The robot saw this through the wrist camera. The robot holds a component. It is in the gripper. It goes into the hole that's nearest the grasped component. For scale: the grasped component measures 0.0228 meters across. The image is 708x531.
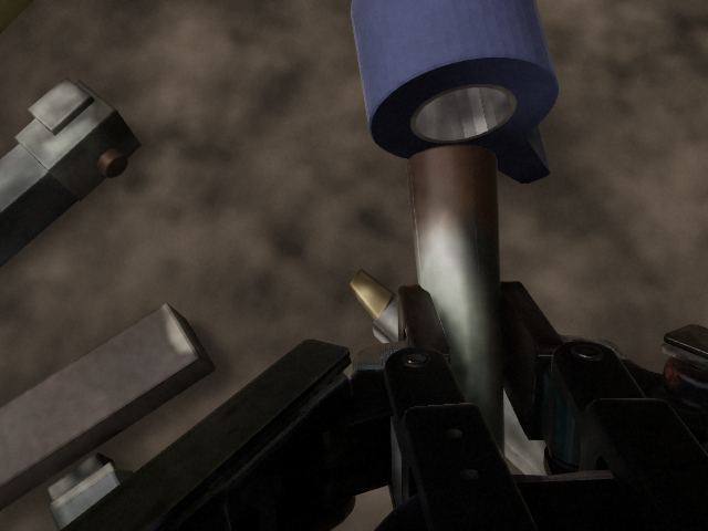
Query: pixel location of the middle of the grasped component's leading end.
[450, 161]
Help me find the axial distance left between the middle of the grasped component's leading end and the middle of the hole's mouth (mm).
16 mm
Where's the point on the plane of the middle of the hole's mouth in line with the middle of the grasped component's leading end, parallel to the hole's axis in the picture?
[440, 108]
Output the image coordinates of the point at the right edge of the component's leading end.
[497, 156]
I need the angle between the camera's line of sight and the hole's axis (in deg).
60°
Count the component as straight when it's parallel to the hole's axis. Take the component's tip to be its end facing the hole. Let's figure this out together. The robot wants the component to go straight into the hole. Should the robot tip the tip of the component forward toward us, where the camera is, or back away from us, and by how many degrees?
Back away from us, 5 degrees.
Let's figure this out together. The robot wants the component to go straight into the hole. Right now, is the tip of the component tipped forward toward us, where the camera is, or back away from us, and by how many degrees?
Forward toward us, 5 degrees.
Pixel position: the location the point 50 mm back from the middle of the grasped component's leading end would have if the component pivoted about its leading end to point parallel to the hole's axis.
[490, 355]
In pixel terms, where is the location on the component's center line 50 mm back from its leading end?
[463, 361]
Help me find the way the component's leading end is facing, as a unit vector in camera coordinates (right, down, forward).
[-0.03, -0.97, 0.23]
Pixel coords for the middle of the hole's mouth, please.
[462, 115]
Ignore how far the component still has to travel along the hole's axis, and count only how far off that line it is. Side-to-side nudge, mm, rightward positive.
5 mm
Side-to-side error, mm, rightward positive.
-5 mm
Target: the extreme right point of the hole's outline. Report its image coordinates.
[511, 103]
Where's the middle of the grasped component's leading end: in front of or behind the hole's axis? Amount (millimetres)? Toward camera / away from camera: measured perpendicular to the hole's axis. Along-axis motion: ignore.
in front, 6 mm
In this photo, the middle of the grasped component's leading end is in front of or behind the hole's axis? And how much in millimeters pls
in front, 6 mm
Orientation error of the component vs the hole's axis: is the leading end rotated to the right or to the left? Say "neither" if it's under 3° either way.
right
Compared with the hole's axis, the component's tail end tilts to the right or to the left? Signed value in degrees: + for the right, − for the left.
-7
